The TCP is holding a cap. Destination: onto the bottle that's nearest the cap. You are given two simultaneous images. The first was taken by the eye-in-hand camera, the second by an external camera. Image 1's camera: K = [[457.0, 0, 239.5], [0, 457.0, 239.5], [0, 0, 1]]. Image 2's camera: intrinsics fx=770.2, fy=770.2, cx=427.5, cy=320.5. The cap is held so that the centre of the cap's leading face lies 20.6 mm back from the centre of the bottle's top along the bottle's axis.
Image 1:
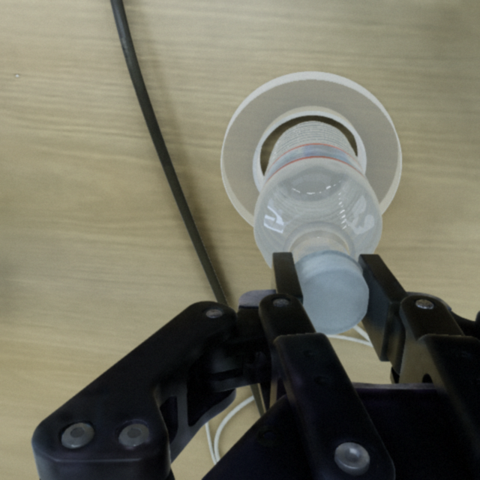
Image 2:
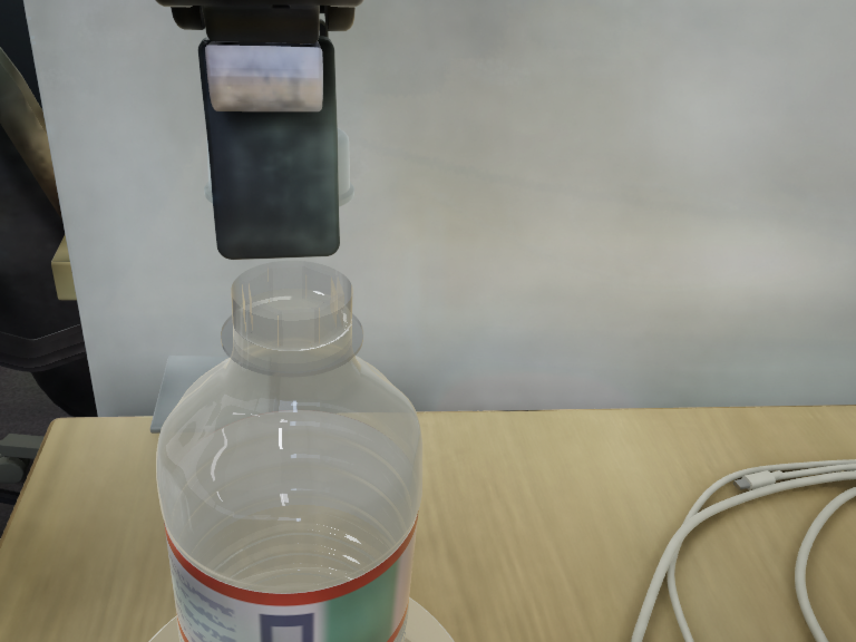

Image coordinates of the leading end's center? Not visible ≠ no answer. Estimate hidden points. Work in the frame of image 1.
(325, 286)
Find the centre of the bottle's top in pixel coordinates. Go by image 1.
(319, 266)
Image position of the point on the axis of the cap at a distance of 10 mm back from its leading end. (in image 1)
(330, 300)
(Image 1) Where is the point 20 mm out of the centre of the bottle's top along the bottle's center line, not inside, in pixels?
(321, 290)
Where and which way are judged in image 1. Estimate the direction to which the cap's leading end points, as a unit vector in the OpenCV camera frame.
[0.00, -0.38, 0.93]
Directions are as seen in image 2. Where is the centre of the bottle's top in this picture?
(292, 287)
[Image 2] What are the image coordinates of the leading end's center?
(280, 193)
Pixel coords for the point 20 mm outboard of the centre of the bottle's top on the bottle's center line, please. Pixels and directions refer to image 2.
(291, 198)
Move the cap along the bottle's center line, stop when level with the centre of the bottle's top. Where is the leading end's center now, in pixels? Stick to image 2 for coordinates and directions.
(282, 284)
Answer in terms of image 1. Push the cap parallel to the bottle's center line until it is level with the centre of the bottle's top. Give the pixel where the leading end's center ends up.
(322, 261)
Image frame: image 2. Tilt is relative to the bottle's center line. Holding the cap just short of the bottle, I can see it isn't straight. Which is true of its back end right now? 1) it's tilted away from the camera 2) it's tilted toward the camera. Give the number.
1
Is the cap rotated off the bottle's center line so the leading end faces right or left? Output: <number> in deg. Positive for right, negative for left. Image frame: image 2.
0.8
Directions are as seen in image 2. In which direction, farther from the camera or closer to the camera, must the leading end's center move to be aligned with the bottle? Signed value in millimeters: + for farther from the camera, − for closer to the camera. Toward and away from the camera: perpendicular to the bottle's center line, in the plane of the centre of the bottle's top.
-1.2
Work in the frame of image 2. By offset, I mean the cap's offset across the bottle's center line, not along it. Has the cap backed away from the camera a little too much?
Yes
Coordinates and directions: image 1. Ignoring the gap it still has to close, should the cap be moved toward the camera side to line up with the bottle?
No
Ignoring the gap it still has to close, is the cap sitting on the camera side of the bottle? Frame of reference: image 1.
Yes
